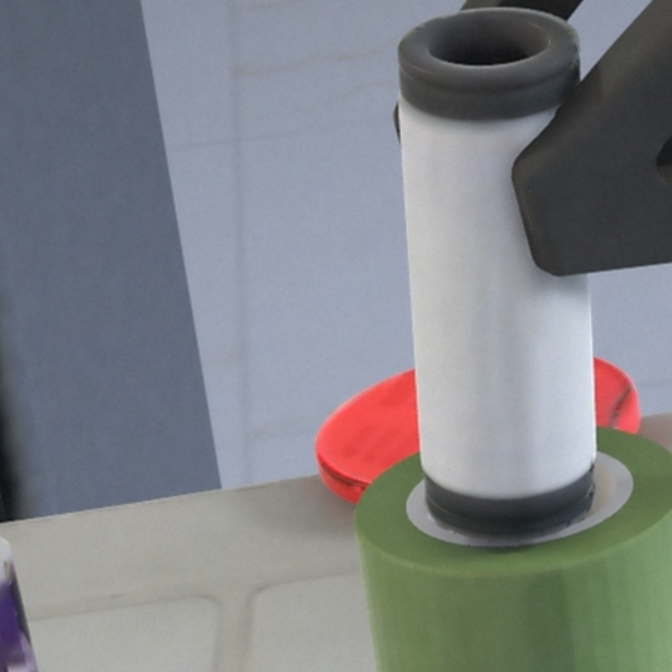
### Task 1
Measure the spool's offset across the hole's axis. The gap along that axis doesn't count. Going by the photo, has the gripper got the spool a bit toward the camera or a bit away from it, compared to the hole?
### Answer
A bit toward the camera, 5.5 mm.
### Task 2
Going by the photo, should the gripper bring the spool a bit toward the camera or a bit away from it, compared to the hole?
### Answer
A bit away from the camera, 5.5 mm.
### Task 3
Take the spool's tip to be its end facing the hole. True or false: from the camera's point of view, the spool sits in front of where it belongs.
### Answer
True
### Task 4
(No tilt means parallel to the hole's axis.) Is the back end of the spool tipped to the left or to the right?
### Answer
right
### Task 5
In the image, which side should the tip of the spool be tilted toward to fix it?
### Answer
Right
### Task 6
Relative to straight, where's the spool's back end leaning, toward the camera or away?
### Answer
It's leaning toward the camera.
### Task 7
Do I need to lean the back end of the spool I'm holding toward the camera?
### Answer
No.
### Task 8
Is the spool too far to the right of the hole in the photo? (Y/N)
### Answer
N
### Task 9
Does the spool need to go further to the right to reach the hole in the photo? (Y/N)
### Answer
Y
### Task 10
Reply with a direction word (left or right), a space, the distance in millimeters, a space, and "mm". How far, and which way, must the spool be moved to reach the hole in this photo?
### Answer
right 1.1 mm
